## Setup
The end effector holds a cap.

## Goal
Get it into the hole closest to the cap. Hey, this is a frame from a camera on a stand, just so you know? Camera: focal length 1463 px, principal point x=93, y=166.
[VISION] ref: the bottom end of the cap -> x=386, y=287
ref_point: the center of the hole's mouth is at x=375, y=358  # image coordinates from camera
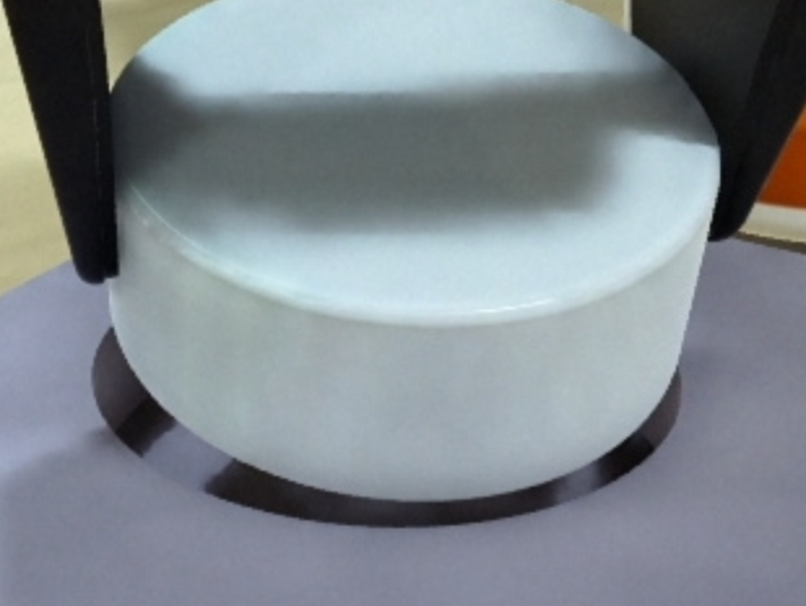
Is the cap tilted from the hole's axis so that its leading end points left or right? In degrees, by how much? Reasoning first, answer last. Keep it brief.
Leading end at x=386, y=287
10 mm back along its center line: x=394, y=188
If it were straight, that would be at x=386, y=171
The difference has a component of 8.3 px right
At about 13.31 px/mm, that's 8.3 / 13.31 = 0.6 mm
Its tail end leans asin(0.6 / 10) = 3° that way, so its leading end points left
So: Left, 3°
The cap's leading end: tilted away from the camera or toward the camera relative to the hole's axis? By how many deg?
Away, 15°
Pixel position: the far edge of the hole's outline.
x=376, y=241
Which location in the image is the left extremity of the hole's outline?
x=95, y=352
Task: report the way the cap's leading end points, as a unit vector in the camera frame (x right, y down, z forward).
[0.05, 0.80, 0.59]
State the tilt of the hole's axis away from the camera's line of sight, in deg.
61°
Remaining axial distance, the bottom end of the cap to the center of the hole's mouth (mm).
6.5 mm
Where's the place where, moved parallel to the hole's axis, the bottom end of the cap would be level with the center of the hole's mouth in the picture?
x=386, y=359
